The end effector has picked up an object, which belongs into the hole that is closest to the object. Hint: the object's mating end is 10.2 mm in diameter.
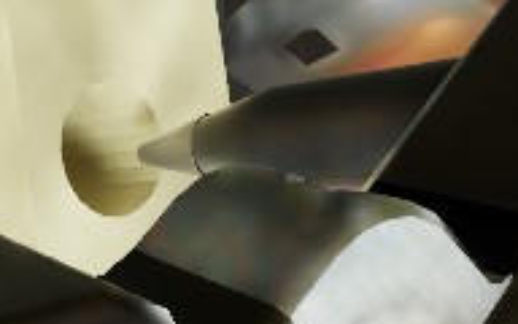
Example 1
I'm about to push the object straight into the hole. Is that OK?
No. Move the object 2.1 mm closer to the camera. Then push it straight in.

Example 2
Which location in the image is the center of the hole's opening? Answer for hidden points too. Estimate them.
(113, 148)

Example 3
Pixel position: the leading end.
(144, 153)

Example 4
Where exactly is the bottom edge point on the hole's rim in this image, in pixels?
(120, 217)

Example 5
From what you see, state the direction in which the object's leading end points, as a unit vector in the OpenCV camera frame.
[-0.73, 0.17, 0.66]

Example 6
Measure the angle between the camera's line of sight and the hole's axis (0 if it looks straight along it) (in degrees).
41°

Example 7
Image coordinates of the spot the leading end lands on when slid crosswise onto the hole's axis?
(128, 146)

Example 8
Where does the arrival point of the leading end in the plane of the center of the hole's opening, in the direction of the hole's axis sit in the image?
(130, 155)
